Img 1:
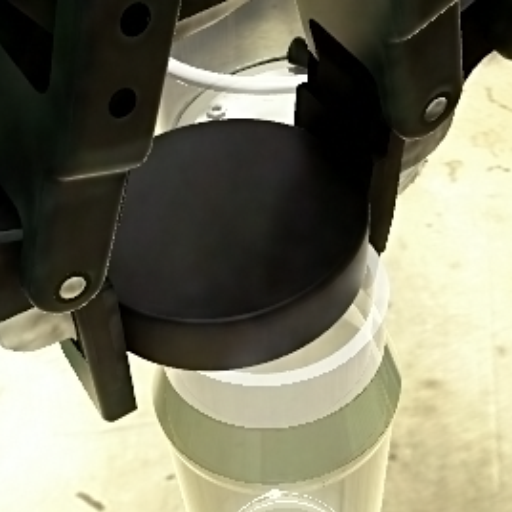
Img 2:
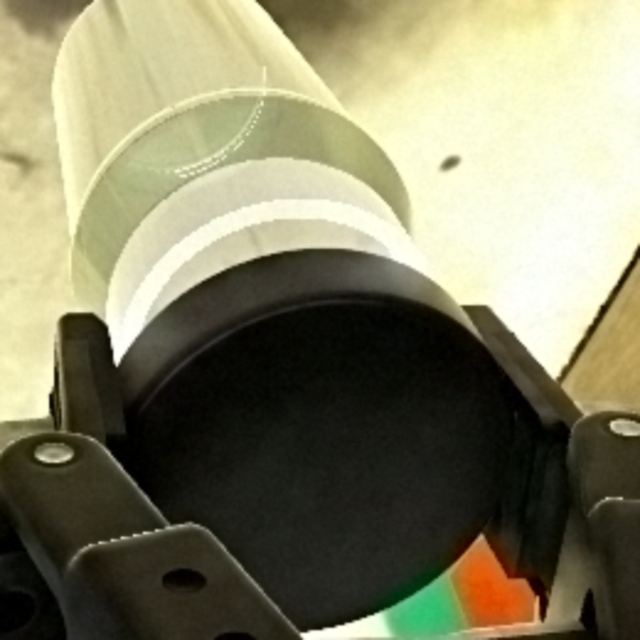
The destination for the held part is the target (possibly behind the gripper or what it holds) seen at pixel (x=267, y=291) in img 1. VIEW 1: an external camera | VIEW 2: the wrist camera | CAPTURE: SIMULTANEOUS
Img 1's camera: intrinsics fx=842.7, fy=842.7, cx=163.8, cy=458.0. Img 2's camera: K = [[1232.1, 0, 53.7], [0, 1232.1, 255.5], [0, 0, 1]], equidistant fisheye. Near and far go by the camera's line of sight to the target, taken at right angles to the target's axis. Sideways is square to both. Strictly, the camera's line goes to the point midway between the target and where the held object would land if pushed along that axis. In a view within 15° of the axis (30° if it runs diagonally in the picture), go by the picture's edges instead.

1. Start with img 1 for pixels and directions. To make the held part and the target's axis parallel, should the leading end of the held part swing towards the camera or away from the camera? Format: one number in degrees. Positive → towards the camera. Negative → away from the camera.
0
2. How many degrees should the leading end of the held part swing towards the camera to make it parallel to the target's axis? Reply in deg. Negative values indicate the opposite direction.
0
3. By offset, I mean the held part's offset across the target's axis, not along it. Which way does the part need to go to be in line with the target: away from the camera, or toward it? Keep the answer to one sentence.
It needs to go toward the camera.
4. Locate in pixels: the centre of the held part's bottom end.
[222, 261]
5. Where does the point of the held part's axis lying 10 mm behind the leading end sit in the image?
[216, 217]
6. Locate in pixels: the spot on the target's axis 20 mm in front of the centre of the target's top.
[260, 199]
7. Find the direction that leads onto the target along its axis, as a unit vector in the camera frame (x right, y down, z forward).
[0.15, 0.53, 0.83]
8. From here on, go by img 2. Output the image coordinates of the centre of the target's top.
[284, 354]
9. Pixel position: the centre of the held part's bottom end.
[298, 428]
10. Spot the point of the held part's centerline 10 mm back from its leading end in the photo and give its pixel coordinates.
[316, 476]
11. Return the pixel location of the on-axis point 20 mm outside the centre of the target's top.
[323, 450]
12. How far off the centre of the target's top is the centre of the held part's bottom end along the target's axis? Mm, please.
0.4 mm
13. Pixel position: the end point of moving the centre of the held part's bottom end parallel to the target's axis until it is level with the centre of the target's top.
[297, 426]
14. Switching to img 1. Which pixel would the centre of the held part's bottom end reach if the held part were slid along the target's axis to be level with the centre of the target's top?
[222, 262]
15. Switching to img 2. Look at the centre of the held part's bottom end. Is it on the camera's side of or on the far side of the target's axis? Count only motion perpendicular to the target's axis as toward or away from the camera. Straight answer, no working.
Far side
